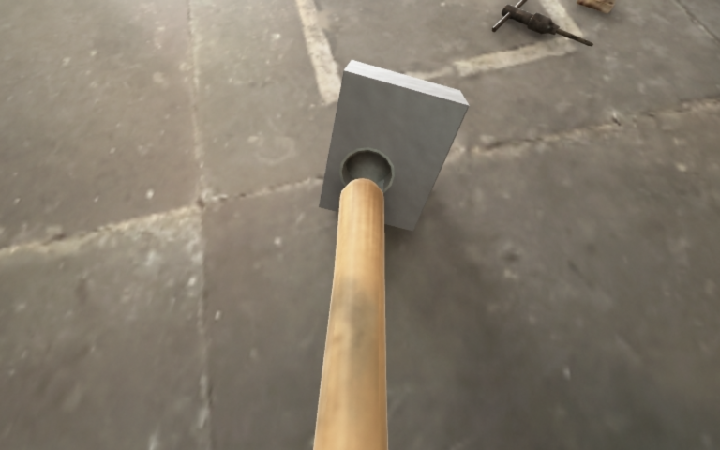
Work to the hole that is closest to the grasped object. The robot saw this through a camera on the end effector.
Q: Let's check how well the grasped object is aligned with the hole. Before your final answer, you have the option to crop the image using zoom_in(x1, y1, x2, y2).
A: zoom_in(250, 120, 470, 340)
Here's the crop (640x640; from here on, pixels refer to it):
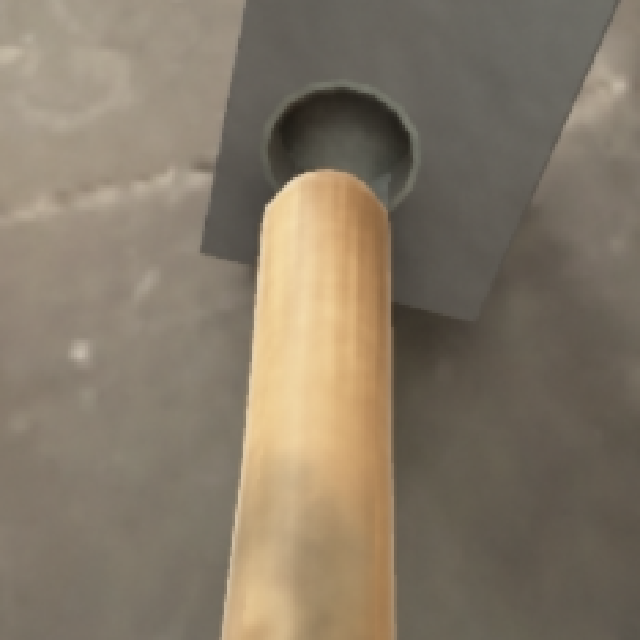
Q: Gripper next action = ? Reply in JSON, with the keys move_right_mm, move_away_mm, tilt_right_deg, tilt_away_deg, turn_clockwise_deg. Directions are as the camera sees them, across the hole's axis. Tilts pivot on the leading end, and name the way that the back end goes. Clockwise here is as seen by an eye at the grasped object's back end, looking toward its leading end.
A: {"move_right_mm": 0.9, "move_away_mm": -11.2, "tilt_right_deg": -8, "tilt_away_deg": -10, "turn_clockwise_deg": 0}
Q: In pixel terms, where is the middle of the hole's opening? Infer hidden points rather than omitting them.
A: (339, 156)
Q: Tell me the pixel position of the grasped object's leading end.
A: (325, 207)
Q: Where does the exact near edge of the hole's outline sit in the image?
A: (352, 88)
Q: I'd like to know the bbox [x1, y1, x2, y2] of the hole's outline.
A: [268, 88, 412, 218]
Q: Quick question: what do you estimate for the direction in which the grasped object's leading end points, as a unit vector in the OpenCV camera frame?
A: [0.00, -0.74, 0.67]
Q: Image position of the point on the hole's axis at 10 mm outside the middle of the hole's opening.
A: (335, 178)
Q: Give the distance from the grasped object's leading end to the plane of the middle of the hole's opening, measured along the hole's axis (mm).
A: 4
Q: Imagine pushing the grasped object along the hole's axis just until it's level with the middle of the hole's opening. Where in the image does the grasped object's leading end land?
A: (327, 198)
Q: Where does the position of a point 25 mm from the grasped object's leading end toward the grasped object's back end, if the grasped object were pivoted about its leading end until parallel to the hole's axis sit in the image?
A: (313, 270)
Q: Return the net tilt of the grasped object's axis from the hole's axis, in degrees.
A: 12
